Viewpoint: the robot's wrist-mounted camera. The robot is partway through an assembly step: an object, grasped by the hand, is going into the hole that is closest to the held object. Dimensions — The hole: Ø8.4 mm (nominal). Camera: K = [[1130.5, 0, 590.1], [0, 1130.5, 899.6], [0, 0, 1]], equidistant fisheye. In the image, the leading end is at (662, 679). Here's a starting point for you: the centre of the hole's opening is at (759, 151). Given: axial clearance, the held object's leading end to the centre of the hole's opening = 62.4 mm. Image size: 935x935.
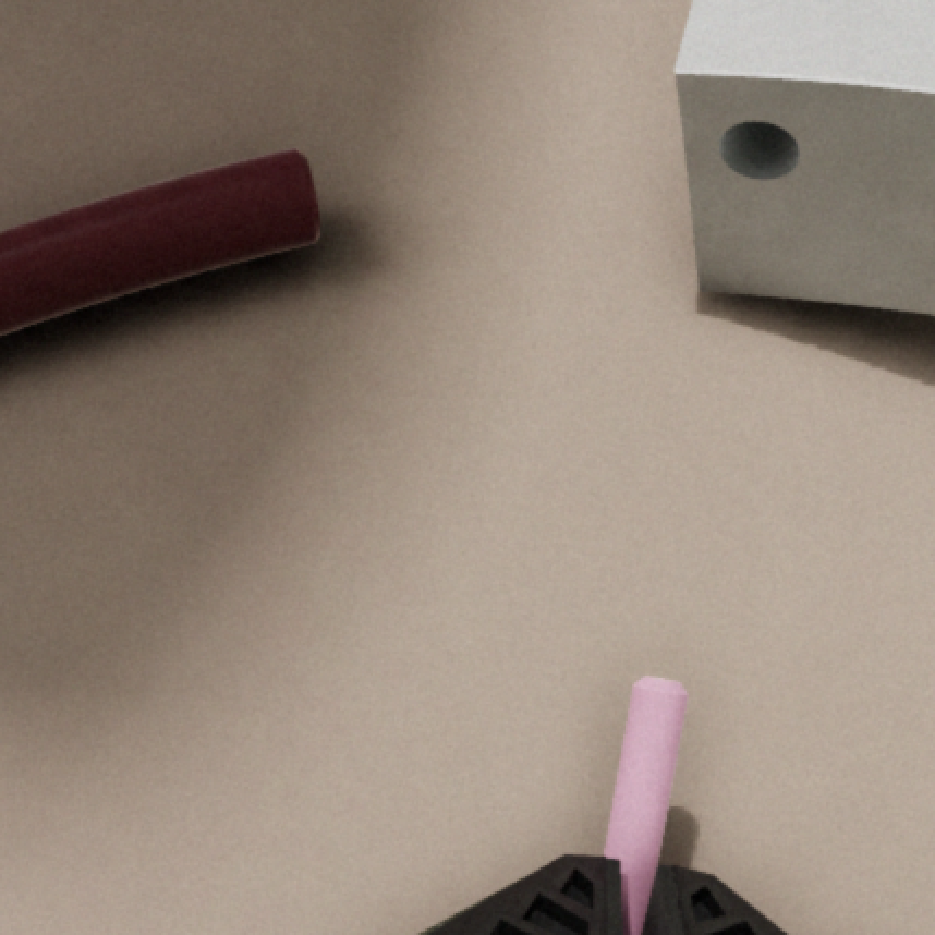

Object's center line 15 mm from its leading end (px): (629, 864)
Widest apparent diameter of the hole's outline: 81 px
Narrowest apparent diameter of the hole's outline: 57 px
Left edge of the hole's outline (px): (719, 144)
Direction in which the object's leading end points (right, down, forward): [0.16, -0.95, -0.27]
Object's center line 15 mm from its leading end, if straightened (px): (628, 864)
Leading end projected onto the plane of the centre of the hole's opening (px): (754, 154)
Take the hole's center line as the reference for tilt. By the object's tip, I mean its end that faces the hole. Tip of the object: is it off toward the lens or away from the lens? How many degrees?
Toward the lens, 26.9°
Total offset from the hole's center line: 0.7 mm
